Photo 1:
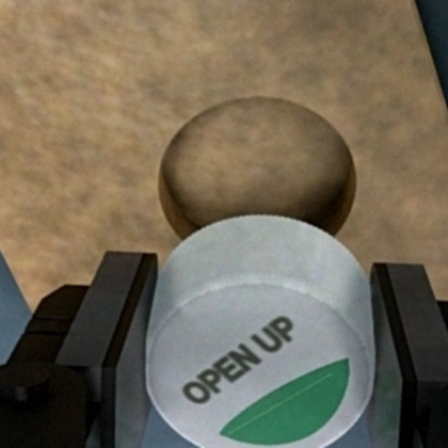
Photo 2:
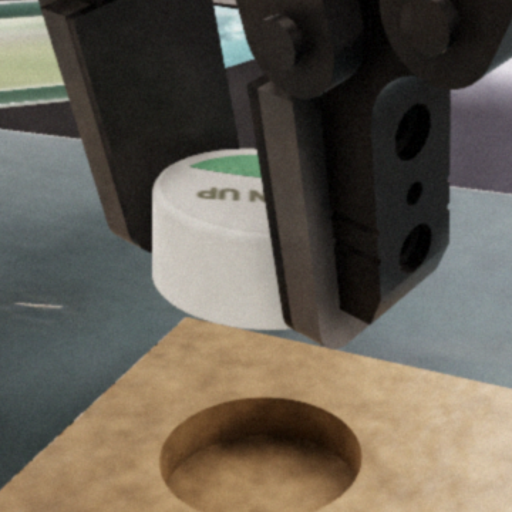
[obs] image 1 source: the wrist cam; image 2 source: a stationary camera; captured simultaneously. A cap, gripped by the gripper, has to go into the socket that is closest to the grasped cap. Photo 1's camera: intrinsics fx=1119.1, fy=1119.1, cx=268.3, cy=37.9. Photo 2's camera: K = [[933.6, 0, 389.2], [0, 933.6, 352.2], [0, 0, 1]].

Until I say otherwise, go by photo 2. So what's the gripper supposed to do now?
Swing the cap's back end 3° left, pivoting on its leading end. Then slide it straight in.
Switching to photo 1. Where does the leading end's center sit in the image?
(262, 308)
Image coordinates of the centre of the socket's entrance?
(257, 185)
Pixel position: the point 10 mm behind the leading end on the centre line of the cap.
(259, 355)
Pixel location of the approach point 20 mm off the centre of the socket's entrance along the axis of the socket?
(259, 253)
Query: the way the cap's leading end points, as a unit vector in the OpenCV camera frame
[0.04, -0.40, 0.92]
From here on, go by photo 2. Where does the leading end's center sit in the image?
(260, 275)
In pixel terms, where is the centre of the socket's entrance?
(261, 454)
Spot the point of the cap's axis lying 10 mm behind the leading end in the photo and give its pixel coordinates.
(263, 213)
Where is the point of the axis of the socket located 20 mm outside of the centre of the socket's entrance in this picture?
(260, 351)
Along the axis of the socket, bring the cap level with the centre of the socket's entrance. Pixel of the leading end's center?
(263, 451)
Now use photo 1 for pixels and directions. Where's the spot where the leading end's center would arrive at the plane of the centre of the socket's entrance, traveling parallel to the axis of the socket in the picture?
(258, 188)
